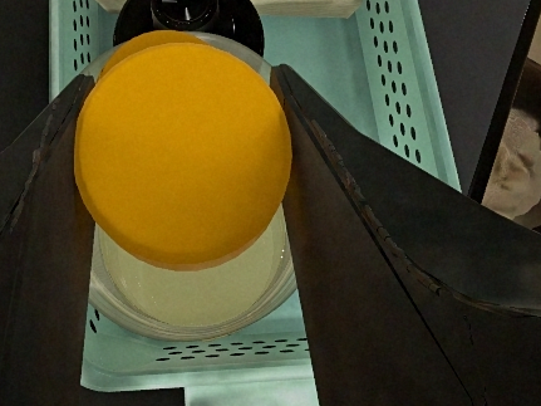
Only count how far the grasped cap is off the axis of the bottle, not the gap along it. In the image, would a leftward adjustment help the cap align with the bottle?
Yes
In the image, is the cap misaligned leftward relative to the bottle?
No
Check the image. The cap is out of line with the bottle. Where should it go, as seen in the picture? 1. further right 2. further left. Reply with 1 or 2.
2
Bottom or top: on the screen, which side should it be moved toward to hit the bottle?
top
